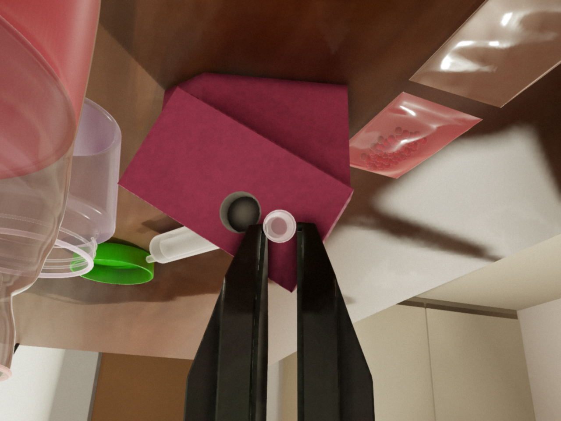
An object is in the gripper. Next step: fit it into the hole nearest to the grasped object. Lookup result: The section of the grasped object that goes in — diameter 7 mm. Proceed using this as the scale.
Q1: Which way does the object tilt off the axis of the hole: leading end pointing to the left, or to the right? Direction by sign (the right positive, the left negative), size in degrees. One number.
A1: -9.7
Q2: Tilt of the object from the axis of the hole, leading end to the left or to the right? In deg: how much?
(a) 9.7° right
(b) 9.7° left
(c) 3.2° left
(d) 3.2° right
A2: b
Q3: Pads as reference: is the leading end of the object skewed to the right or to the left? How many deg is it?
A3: Left, 4.9°
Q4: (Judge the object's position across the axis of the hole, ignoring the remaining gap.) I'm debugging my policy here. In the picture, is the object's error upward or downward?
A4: Downward
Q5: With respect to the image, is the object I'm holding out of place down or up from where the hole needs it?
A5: down
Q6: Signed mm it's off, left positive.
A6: -10 mm
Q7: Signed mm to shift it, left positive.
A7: 10 mm
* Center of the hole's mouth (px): (240, 212)
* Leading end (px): (276, 227)
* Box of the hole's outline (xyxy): [221, 192, 259, 231]
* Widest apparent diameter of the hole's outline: 39 px
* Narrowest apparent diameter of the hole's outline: 38 px
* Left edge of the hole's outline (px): (220, 212)
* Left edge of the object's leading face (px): (265, 227)
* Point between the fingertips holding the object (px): (279, 221)
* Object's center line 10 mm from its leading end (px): (278, 226)
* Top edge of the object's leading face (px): (276, 216)
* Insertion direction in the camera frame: [0.10, 0.09, 0.99]
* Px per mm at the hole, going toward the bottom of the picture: 3.5
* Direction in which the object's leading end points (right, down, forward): [-0.07, 0.06, 1.00]
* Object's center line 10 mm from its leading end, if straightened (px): (272, 225)
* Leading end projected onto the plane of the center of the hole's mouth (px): (276, 227)
